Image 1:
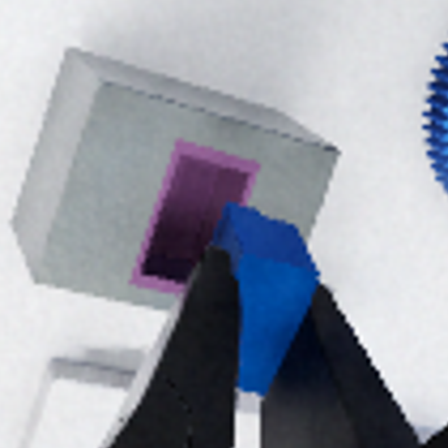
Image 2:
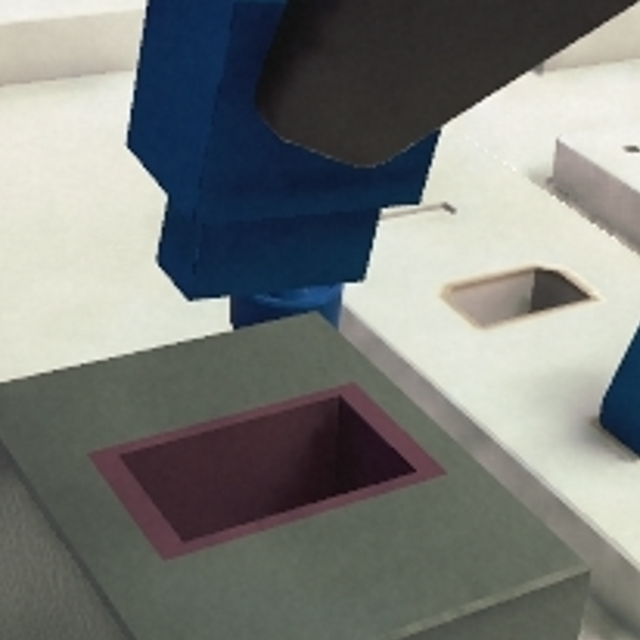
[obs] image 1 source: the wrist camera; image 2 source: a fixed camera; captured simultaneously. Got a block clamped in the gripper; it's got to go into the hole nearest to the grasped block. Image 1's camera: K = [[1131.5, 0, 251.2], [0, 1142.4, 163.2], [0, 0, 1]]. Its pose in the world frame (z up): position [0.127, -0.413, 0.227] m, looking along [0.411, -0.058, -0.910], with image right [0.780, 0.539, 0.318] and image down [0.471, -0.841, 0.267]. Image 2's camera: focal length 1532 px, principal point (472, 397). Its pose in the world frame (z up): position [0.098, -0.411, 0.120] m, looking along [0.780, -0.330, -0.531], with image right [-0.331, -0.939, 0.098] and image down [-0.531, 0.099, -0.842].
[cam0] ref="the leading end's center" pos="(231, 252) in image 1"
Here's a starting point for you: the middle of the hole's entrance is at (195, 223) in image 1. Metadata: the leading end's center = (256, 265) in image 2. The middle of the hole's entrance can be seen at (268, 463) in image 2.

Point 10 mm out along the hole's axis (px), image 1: (211, 241)
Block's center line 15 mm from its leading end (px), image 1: (246, 294)
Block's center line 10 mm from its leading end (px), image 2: (281, 158)
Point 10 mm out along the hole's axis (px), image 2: (271, 368)
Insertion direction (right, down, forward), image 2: [-0.10, 0.84, 0.53]
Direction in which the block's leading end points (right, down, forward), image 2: [-0.27, 0.80, 0.54]
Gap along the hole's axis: 21 mm
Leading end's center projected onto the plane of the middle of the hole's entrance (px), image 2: (251, 470)
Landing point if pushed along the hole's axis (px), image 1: (197, 213)

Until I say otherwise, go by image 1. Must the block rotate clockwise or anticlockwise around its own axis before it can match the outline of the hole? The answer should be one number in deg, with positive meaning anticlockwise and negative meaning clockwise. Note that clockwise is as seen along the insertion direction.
-2.3

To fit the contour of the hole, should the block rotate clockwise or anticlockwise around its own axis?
Clockwise

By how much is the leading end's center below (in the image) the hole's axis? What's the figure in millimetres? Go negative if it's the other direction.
-2

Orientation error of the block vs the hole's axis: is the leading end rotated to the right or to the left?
Right

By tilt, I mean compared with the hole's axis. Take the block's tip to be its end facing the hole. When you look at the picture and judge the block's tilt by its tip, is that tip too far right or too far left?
The tip is too far right.

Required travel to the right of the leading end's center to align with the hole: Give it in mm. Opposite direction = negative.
0

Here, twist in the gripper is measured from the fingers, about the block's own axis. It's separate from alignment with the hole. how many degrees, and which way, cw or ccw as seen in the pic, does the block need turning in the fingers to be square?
5.1° cw

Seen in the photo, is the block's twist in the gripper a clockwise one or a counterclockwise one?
It's a counterclockwise twist.

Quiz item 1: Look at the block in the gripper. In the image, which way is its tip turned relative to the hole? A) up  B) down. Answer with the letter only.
A

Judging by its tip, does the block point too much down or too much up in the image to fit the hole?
up

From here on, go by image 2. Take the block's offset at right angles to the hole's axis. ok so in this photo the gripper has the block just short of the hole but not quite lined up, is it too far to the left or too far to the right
too far to the left

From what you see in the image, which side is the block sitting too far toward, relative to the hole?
The left
